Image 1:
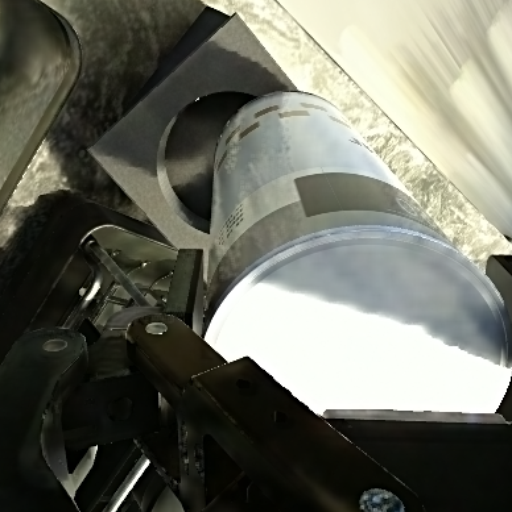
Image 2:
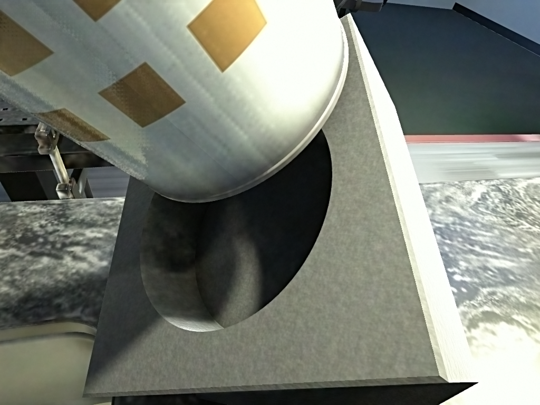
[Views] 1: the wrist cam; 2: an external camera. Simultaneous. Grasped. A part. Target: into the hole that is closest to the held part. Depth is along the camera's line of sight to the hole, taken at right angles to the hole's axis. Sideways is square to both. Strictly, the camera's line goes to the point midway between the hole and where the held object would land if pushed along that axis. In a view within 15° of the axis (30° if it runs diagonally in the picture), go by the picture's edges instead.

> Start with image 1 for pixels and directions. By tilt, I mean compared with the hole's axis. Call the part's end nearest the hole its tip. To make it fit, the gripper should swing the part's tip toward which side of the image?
Right
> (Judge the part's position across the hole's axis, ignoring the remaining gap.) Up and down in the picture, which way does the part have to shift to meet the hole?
Down
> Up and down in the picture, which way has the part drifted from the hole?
Up
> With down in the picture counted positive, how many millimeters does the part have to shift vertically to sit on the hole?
4.2 mm
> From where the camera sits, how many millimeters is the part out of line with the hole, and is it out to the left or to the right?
30.3 mm, to the right
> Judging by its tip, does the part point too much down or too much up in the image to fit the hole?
up
